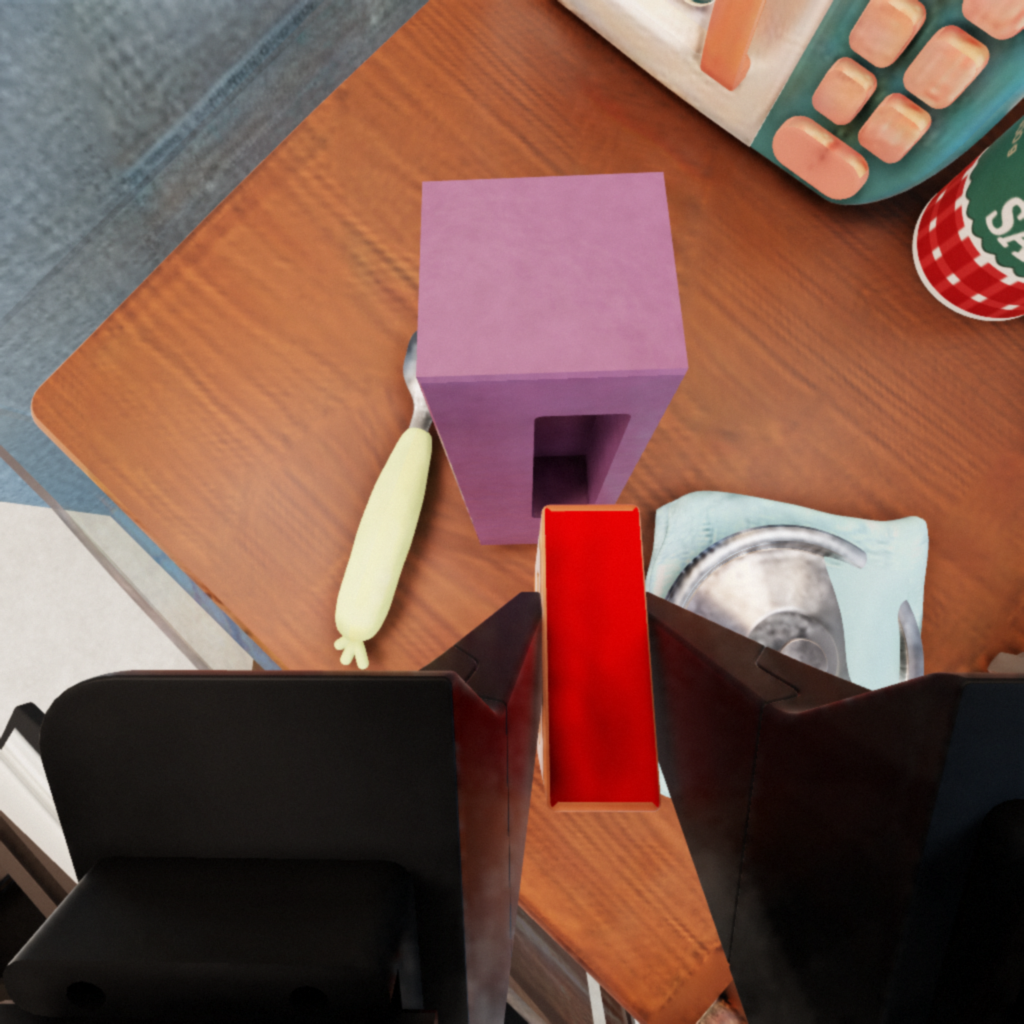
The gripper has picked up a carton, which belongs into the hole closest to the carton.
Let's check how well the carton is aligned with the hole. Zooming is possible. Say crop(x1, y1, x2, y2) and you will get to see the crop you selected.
crop(260, 320, 790, 850)
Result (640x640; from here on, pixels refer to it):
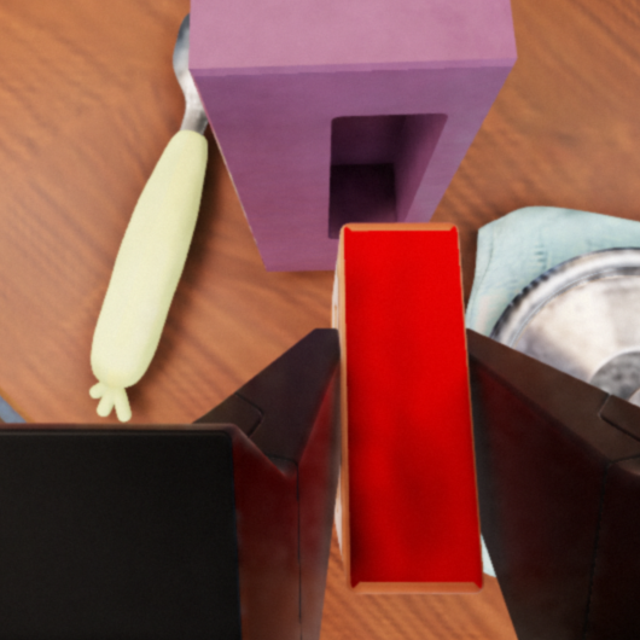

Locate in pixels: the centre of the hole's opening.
(373, 192)

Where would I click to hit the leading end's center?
(377, 275)

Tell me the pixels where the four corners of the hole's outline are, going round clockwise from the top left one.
(331, 116), (449, 112), (398, 237), (327, 239)

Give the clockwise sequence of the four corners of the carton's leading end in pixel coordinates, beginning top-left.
(340, 220), (460, 219), (399, 307), (330, 307)

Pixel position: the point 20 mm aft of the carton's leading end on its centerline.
(381, 378)

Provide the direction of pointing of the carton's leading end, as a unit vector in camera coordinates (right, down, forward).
[0.00, -0.96, 0.29]

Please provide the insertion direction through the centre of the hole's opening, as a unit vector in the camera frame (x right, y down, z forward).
[-0.02, -0.96, 0.28]

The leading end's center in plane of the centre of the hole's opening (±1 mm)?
no

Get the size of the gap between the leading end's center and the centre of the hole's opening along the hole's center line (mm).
19.1

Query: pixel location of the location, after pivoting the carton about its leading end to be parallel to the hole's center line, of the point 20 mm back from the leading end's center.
(383, 378)

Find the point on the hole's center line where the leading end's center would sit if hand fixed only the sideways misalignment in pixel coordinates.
(377, 279)

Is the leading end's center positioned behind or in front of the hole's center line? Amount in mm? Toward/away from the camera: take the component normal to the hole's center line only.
4.5 mm in front

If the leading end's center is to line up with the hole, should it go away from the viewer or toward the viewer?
away

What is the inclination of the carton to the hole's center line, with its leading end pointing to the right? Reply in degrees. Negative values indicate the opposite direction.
+1

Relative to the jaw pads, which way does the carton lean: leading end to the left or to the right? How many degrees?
0°
